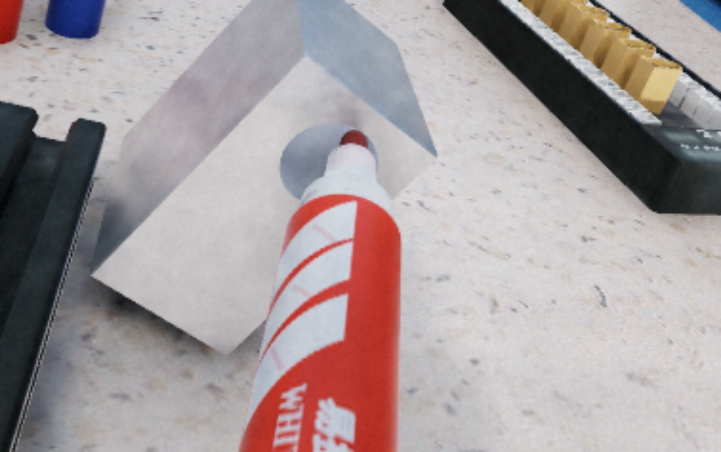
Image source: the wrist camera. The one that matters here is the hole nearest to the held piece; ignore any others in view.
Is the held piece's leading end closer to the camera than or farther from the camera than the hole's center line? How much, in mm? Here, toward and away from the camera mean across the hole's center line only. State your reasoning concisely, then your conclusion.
Leading end at [355, 134], hole at [329, 166]
Gap along the axis ≈ 1.4 mm
Pushed straight in, it lands at [354, 129]
Its miss has a component of 30.8 px closer to the camera
Scale that way ≈ 5.27 px/mm
Offset = 30.8 / 5.27 = 5.8 mm
Answer: Closer, 5.8 mm

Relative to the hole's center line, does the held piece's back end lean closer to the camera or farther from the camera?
Closer

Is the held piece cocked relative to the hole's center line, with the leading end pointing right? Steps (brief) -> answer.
Leading end at [355, 134]
50 mm back along its center line: [326, 387]
If it were straight, that would be at [409, 388]
The difference has a component of 82.0 px left
At about 9.58 px/mm, that's 82.0 / 9.58 = 8.6 mm
Its back end leans asin(8.6 / 50) = 10° that way, so its leading end points right
Answer: Yes

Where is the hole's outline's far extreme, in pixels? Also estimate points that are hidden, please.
[336, 206]

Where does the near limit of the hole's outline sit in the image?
[321, 123]

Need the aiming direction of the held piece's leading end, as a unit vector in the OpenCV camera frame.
[0.07, -0.38, 0.92]

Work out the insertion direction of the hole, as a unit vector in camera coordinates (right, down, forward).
[-0.11, -0.39, 0.92]
